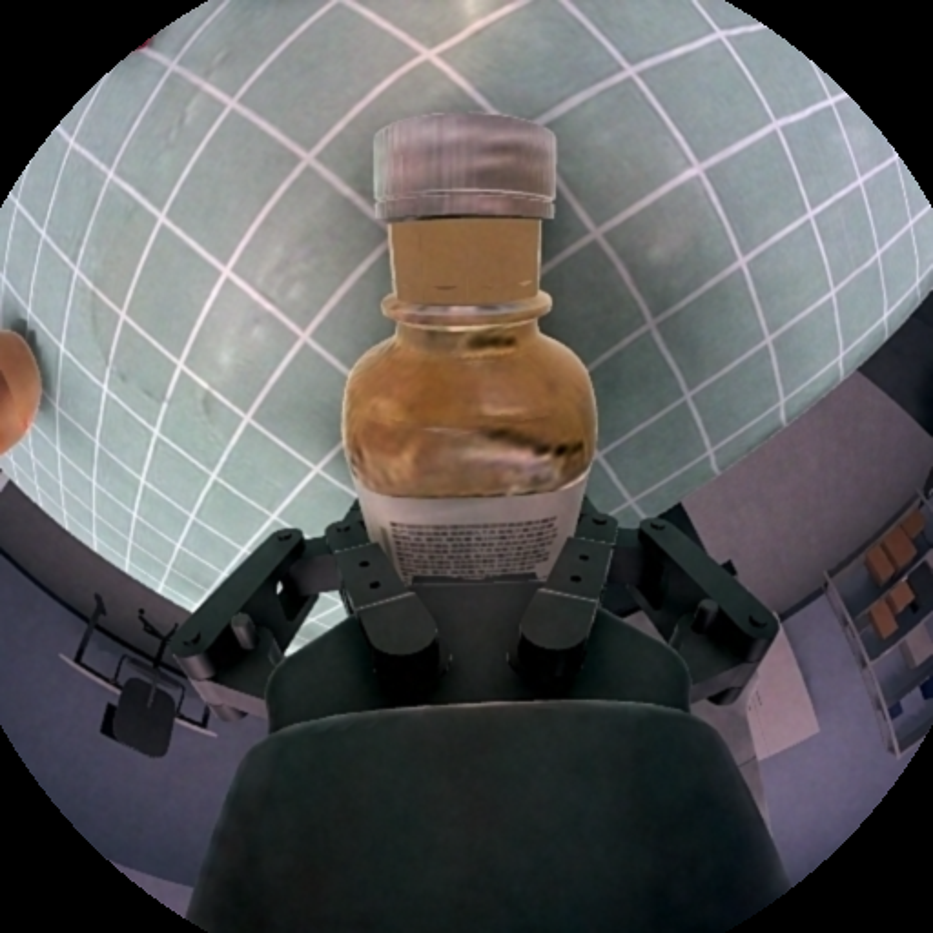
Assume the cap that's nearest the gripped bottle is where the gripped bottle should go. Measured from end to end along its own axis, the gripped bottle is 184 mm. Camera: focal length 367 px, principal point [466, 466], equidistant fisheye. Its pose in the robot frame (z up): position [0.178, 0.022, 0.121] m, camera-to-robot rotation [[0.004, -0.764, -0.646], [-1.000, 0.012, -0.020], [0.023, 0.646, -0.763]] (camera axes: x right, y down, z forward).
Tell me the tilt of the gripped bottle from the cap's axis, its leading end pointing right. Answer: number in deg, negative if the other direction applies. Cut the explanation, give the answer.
-1
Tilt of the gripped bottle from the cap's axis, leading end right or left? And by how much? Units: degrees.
1 degree left
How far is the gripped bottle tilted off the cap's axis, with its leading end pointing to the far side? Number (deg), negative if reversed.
0
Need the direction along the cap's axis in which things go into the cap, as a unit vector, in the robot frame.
[1.00, 0.00, -0.02]
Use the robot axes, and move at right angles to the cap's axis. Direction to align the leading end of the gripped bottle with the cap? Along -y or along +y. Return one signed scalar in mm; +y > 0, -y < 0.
-0.1
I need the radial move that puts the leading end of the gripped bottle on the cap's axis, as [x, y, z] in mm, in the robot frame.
[0.0, -0.1, -1.9]
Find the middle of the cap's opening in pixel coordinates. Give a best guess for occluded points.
[464, 214]
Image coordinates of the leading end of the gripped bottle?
[464, 218]
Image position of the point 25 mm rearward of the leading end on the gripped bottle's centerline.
[466, 316]
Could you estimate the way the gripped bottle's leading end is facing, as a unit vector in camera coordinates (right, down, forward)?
[-0.02, -0.78, -0.62]
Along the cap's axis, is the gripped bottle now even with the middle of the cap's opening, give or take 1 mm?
yes
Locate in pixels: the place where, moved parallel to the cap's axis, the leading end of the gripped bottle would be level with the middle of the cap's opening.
[464, 214]
